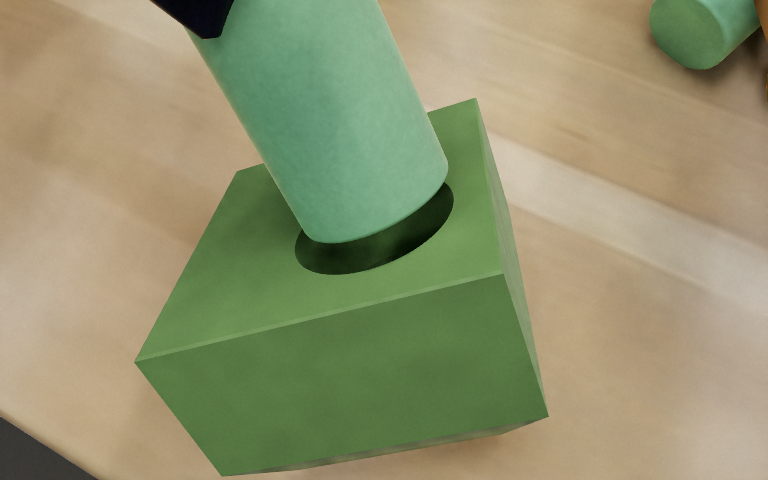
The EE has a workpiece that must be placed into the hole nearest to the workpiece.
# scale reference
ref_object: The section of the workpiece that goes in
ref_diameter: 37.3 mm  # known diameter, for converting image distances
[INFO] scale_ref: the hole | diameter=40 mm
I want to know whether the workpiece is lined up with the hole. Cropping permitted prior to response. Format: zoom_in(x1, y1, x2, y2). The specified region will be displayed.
zoom_in(180, 0, 600, 420)
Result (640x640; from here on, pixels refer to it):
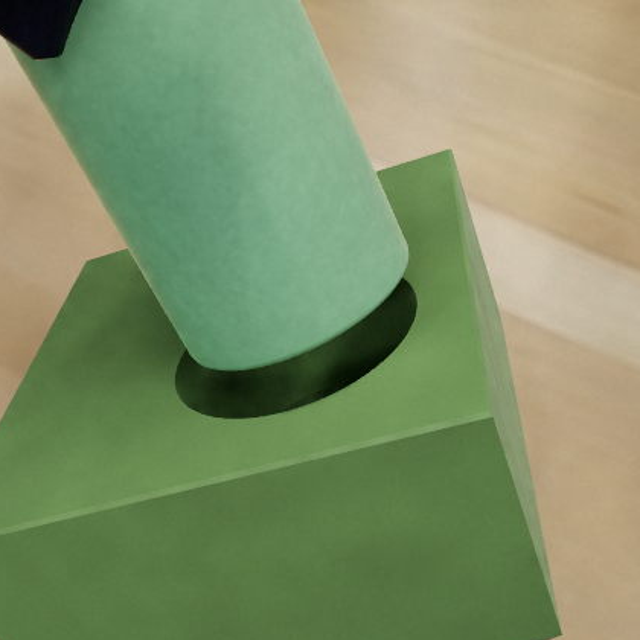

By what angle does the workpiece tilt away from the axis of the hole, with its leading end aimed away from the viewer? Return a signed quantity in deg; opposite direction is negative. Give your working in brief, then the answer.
If it were straight, the workpiece would be seen about 63° from end-on
It's seen about 66° from end-on
Its rear end leans 66 - 63 = 3° away from the viewer, so its leading end points toward the viewer
So: -3

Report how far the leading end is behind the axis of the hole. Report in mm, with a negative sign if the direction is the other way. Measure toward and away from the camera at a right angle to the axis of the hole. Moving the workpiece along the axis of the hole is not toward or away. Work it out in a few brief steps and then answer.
Leading end at (298, 300), hole at (293, 336)
Gap along the axis ≈ 5.0 mm
Pushed straight in, it lands at (309, 326)
Its miss has a component of 2.4 px away from the viewer
Scale that way ≈ 3.04 px/mm
Offset = 2.4 / 3.04 = 0.8 mm
So: 0.8

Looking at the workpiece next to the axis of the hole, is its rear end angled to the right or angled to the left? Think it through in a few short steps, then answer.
Leading end at (298, 300)
30 mm back along its center line: (208, 125)
If it were straight, that would be at (224, 121)
The difference has a component of 16.3 px to the left
At about 7.17 px/mm, that's 16.3 / 7.17 = 2.3 mm
Its rear end leans asin(2.3 / 30) = 4° that way, so its leading end points to the right
So: left

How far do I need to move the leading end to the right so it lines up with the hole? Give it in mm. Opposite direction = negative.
-3.0

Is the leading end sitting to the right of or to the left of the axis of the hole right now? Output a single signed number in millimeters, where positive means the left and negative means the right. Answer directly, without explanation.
-3.0

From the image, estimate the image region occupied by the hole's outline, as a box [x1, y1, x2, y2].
[174, 266, 417, 418]

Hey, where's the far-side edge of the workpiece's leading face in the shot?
(281, 260)

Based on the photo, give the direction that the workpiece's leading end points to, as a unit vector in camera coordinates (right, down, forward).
[0.42, 0.79, 0.46]

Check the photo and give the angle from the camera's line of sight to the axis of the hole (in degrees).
62 degrees
